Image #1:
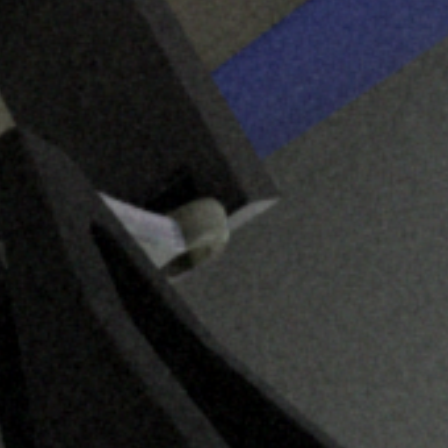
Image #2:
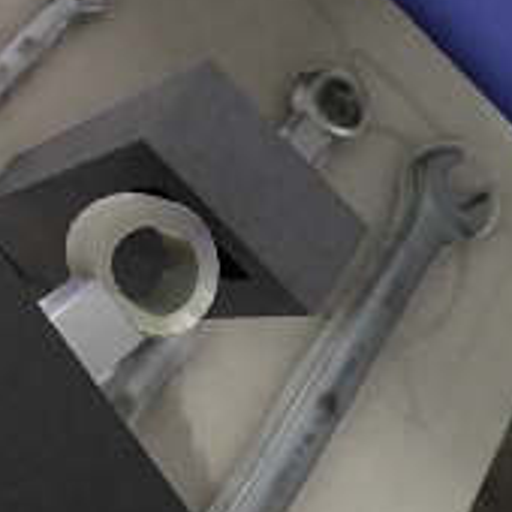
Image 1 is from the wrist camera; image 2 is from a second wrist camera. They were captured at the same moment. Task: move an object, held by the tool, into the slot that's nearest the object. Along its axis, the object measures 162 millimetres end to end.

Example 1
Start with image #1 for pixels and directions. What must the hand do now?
Swing the object's rear end 13° toward the bottom of the picture and 5° to the far side, pivoting on its leading end. Move the object 11.6 mm toward the top of the picture and 12.0 mm to the far side. Then push it straight in.
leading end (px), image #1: (196, 254)
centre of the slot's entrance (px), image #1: (152, 208)
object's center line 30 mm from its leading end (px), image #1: (137, 231)
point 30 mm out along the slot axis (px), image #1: (83, 215)
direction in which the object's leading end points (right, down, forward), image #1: [0.40, 0.27, 0.88]
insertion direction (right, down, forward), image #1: [0.45, 0.03, 0.89]
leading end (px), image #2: (195, 221)
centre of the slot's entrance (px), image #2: (188, 234)
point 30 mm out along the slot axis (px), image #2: (97, 357)
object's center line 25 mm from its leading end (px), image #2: (80, 316)
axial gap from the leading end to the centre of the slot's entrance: 6.6 mm
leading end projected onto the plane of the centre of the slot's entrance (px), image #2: (215, 193)
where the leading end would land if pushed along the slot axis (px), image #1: (208, 251)
